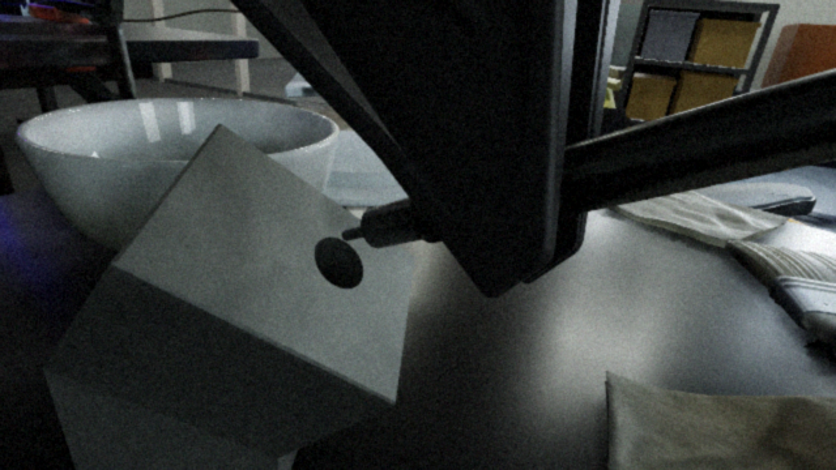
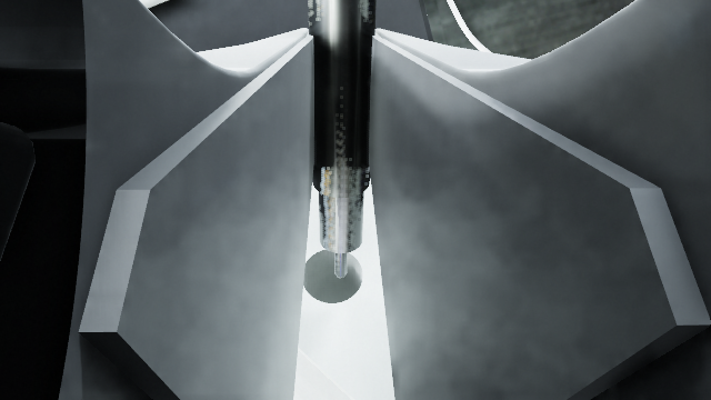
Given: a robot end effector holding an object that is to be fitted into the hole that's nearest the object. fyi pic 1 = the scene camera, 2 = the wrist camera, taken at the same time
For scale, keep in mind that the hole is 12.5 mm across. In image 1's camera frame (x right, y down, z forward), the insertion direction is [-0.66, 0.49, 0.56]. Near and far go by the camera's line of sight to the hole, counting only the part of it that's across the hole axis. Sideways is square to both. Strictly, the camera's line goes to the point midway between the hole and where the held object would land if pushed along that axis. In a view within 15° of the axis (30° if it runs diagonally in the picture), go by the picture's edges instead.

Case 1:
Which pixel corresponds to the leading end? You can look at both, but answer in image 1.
(343, 236)
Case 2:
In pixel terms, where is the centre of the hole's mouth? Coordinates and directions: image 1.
(339, 262)
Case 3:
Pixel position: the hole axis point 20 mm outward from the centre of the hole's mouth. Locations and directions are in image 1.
(400, 213)
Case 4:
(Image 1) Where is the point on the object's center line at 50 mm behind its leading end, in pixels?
(585, 175)
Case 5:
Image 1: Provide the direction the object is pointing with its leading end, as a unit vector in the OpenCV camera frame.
[-0.77, 0.17, 0.62]
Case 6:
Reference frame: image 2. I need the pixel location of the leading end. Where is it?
(340, 276)
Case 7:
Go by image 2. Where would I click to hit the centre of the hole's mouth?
(332, 275)
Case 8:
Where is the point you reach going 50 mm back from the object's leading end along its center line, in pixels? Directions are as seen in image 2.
(343, 23)
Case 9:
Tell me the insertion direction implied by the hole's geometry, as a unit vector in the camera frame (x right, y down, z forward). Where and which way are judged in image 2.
[-0.02, 0.56, 0.83]
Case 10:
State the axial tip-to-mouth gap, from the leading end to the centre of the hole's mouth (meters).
0.0059 m
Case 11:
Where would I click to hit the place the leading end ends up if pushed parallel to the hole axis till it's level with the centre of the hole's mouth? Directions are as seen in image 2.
(340, 289)
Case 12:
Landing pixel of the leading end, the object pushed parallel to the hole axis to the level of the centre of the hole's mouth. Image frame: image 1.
(327, 249)
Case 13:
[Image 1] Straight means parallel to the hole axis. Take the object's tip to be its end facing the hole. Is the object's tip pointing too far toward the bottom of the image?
No
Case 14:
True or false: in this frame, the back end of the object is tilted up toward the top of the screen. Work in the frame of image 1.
False
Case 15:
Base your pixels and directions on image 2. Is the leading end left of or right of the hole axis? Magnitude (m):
right, 0.0017 m
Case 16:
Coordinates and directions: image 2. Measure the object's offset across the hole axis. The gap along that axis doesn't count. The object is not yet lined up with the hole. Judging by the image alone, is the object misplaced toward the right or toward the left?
Toward the right
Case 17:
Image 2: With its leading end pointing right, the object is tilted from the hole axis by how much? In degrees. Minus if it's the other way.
-1.1
